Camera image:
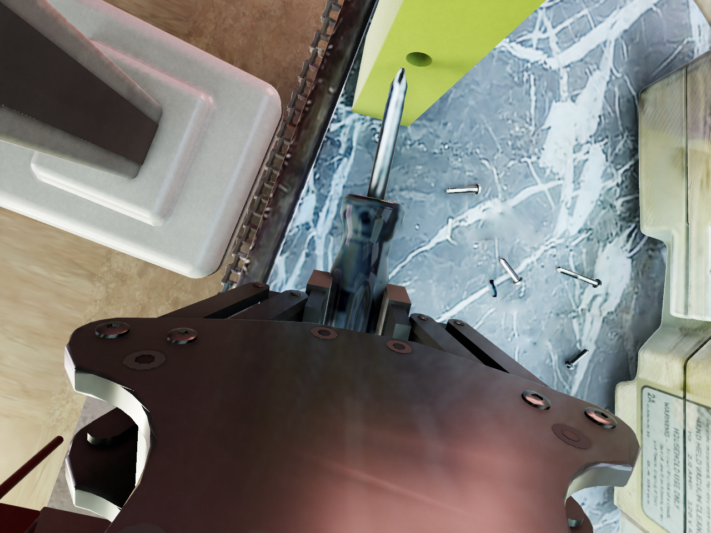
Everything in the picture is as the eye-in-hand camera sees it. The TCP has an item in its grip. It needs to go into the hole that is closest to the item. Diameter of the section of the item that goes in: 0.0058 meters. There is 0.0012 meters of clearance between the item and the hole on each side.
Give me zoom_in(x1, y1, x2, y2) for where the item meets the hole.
zoom_in(340, 0, 480, 140)
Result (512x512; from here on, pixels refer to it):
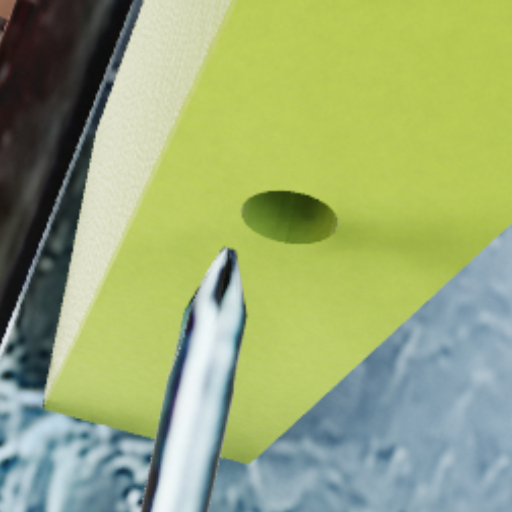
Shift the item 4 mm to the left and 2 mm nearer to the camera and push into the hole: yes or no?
No. That move goes the wrong way. Swing the item's tail end 7 deg nearer to the camera, pivoting on its leading end. Shift the item 4 mm to the right and 2 mm nearer to the camera. Then push it straight in.
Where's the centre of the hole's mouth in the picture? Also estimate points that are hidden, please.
(289, 218)
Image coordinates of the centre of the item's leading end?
(228, 250)
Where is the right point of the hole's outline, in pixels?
(338, 227)
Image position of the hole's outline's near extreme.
(295, 191)
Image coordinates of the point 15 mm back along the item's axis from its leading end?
(190, 435)
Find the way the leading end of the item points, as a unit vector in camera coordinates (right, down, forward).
[0.20, -0.96, -0.18]
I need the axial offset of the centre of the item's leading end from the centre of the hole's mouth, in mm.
3 mm
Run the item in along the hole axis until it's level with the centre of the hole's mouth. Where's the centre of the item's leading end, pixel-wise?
(235, 219)
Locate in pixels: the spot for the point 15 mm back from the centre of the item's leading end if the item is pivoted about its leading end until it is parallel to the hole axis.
(191, 429)
